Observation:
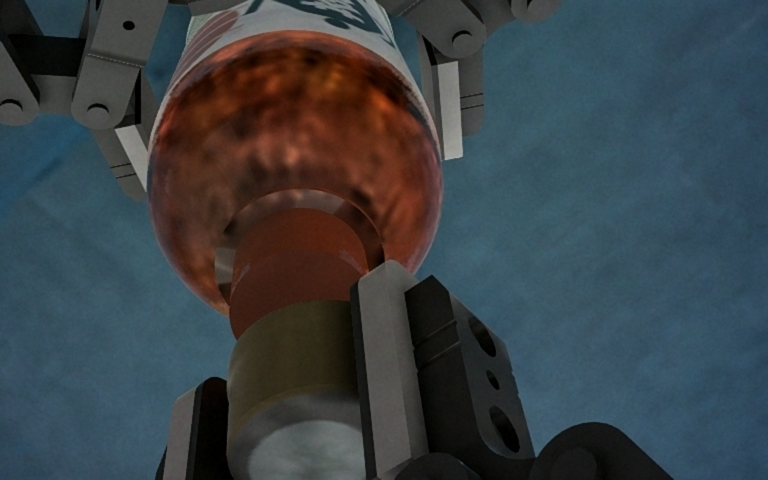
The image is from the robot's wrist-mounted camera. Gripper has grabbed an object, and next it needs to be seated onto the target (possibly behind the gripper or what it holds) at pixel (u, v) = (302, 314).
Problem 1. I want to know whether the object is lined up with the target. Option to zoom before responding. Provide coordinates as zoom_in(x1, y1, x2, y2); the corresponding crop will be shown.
zoom_in(210, 120, 570, 480)
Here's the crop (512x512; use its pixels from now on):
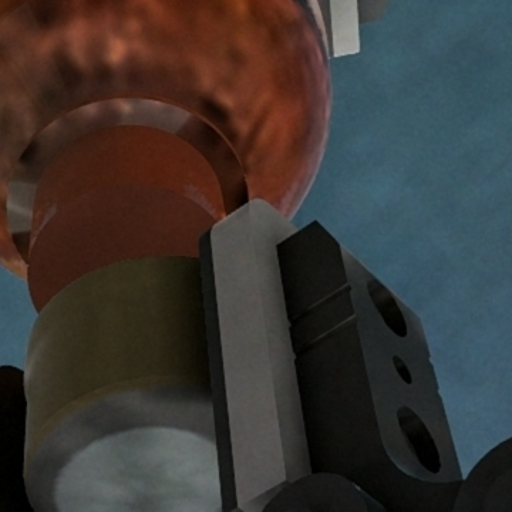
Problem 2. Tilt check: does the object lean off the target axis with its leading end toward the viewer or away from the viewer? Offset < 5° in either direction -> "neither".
toward
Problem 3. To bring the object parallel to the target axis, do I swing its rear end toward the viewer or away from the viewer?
toward
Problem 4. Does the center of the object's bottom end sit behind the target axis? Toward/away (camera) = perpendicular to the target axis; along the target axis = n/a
yes
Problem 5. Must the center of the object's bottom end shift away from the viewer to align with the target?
no
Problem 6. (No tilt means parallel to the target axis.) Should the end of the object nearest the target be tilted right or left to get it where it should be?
left
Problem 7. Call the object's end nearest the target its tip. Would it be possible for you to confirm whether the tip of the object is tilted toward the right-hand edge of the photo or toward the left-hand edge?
It is tilted toward the right-hand edge.
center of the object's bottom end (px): (165, 356)
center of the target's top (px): (131, 275)
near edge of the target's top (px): (125, 183)
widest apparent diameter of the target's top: 207 px
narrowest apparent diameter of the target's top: 177 px
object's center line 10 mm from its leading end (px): (167, 425)
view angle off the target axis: 31°
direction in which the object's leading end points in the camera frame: [-0.07, -0.62, 0.78]
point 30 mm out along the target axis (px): (138, 429)
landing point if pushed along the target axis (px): (159, 286)
